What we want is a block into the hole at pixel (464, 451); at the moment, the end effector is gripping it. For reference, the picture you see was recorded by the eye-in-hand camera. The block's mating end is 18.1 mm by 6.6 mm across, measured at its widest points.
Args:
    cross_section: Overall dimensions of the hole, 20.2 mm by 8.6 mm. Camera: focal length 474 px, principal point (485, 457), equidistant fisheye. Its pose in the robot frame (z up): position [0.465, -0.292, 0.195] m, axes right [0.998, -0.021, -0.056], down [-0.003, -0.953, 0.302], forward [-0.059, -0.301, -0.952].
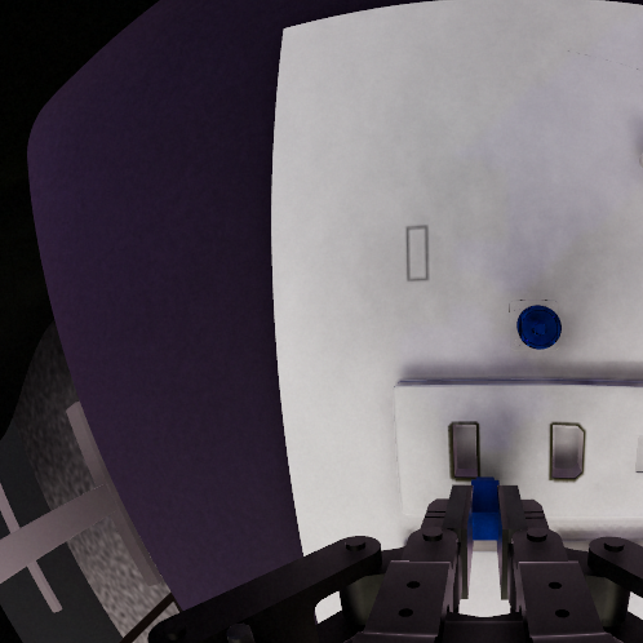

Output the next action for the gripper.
Swing the block's back end 3° left and 5° farther from the camera, pivoting on its leading end. Shift the block 11 mm left and 15 mm closer to the camera. Then push it straight in.
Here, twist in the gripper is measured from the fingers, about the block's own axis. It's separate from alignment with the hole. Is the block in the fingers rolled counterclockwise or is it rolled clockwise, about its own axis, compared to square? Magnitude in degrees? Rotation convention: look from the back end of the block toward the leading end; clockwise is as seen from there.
Counterclockwise, 2°
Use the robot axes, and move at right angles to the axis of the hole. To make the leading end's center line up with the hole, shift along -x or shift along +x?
-x
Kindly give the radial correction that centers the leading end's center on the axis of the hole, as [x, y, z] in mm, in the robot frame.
[-7.5, 17.3, 0.0]
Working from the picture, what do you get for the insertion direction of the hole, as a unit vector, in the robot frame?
[0.00, 0.00, -1.00]
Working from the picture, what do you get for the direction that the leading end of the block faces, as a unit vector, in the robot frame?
[-0.07, -0.08, -0.99]
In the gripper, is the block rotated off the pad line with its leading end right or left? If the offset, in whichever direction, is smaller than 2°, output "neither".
neither
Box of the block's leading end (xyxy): [476, 476, 495, 523]
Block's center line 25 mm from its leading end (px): (486, 525)
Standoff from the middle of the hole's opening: 4 mm
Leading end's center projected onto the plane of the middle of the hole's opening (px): (486, 496)
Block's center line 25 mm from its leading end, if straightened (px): (481, 530)
